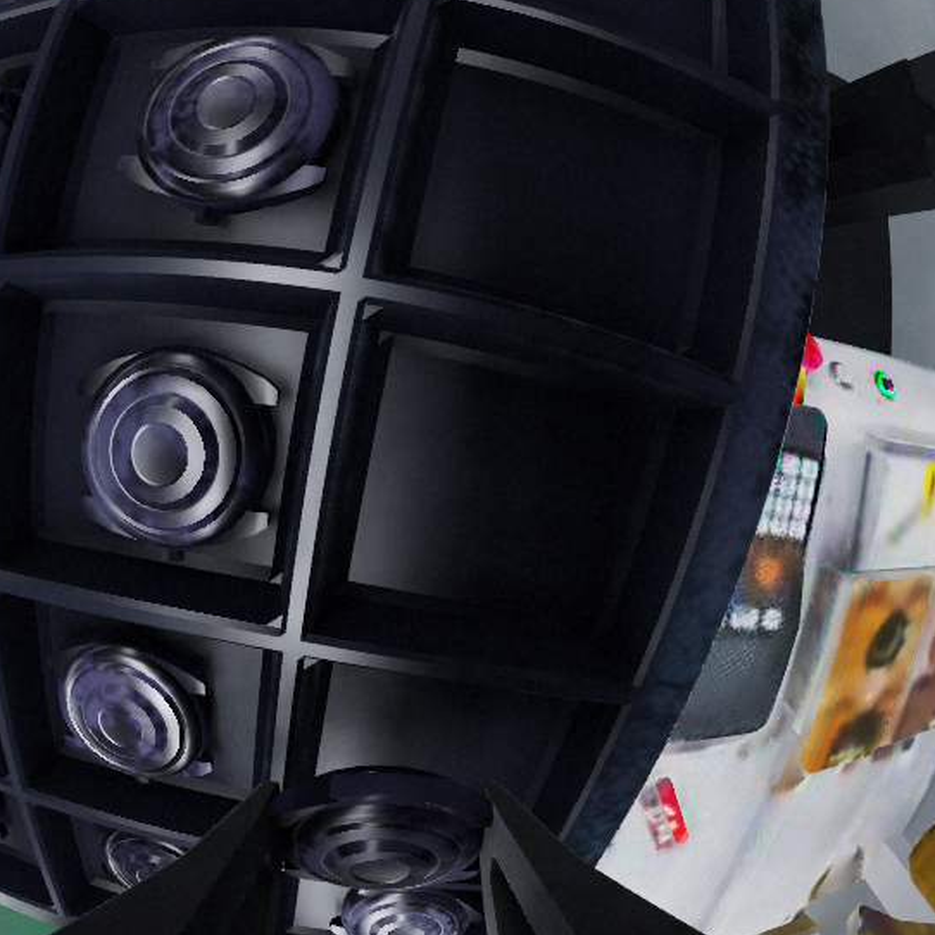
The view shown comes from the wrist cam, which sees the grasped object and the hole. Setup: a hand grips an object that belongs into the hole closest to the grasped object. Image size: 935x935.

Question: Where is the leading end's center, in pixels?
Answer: (381, 815)

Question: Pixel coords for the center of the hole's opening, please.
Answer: (440, 797)

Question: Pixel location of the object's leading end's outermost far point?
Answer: (387, 856)

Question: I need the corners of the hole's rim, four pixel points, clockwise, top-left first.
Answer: (299, 655), (630, 705), (536, 886), (276, 859)

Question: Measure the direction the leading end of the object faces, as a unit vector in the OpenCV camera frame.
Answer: [-0.01, -0.59, 0.80]

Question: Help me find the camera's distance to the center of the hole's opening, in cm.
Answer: 12.4 cm

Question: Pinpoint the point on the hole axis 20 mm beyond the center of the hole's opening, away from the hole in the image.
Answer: (447, 867)

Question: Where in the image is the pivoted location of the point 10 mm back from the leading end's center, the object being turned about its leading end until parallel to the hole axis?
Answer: (380, 852)

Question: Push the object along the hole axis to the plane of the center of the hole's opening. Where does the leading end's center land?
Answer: (381, 784)

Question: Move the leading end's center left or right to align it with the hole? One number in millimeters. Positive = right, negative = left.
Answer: 12.5

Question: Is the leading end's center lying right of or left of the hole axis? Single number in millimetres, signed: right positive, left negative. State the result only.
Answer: -12.5

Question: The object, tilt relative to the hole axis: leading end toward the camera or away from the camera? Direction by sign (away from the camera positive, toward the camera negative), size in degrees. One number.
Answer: -15

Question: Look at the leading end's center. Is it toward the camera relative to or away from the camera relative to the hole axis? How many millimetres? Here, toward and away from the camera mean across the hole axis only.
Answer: toward, 4.7 mm

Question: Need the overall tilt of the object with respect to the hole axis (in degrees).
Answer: 15 degrees
